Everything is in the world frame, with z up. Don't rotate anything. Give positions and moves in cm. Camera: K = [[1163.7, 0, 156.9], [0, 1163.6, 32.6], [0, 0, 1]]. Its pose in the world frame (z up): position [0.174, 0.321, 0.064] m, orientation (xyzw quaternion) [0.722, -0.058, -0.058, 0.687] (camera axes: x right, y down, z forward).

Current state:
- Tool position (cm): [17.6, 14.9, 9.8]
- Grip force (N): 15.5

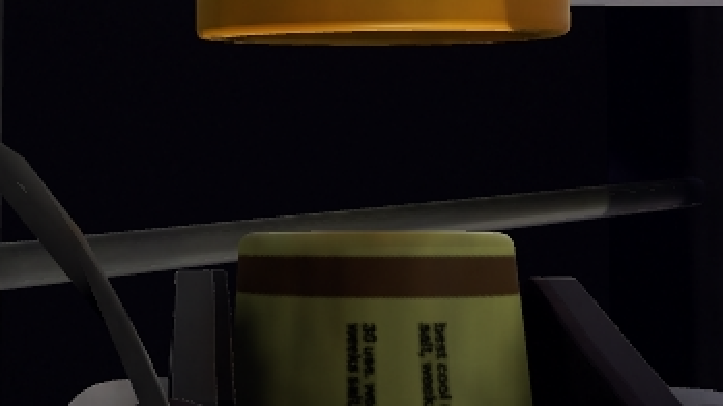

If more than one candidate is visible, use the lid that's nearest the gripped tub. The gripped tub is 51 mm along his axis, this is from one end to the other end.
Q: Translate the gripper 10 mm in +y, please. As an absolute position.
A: [17.6, 15.9, 9.8]

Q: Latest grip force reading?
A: 15.5 N
